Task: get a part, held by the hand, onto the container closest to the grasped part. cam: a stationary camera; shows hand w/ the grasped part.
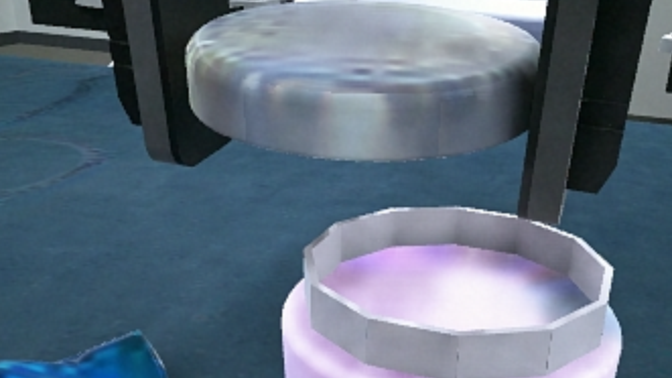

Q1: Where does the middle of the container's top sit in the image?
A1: (458, 258)
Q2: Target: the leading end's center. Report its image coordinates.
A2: (368, 96)
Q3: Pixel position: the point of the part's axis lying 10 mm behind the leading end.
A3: (369, 38)
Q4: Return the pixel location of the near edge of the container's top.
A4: (465, 335)
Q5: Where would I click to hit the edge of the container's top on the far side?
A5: (452, 206)
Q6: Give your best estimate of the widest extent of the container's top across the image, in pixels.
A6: 309 px
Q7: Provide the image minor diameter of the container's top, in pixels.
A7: 125 px
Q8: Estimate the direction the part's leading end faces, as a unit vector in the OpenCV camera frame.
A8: [-0.04, 0.86, 0.51]
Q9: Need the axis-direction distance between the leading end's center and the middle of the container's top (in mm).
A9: 25 mm
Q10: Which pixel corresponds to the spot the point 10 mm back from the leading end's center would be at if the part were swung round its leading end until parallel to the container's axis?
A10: (370, 37)
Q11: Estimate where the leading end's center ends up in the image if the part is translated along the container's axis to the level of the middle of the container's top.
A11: (366, 230)
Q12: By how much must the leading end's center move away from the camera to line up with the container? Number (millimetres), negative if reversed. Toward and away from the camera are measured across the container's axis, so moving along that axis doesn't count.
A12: -11
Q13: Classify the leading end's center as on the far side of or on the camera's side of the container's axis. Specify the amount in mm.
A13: Far side, 11 mm
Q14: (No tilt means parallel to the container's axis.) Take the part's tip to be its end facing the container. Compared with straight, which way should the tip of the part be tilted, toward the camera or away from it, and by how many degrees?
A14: Toward the camera, 6°
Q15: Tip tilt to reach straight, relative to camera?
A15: 6° toward the camera.
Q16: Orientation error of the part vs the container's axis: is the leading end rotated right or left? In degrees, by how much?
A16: 0 degrees
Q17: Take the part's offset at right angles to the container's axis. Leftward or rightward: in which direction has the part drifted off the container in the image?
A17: Leftward
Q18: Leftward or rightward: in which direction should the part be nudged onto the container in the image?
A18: Rightward
